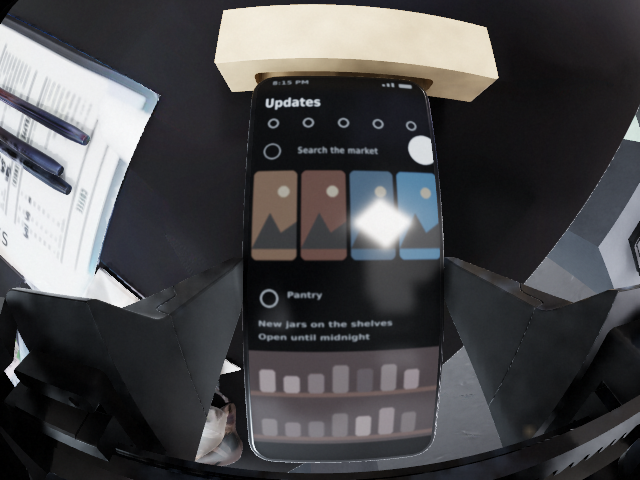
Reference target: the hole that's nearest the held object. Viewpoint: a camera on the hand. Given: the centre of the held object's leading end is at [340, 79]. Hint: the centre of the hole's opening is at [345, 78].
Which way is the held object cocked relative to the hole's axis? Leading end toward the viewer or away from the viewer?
Away
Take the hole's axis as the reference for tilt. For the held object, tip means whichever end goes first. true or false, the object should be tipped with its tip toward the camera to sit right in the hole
true
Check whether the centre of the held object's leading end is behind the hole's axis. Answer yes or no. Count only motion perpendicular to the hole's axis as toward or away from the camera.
No
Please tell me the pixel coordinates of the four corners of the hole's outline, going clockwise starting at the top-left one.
[252, 73], [435, 79], [426, 91], [258, 86]
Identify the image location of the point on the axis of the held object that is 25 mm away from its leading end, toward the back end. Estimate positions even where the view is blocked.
[342, 128]
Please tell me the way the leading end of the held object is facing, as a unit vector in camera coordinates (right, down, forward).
[0.00, -0.99, 0.11]
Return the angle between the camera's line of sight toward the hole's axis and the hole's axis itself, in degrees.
61°
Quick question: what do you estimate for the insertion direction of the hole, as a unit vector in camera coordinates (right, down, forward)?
[0.00, -1.00, -0.02]
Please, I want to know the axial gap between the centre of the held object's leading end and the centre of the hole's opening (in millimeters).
1.3 mm
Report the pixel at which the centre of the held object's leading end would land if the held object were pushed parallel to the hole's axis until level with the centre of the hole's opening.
[340, 76]
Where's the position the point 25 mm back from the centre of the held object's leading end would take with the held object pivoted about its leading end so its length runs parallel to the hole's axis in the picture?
[341, 131]
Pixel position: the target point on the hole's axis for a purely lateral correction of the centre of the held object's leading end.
[345, 81]
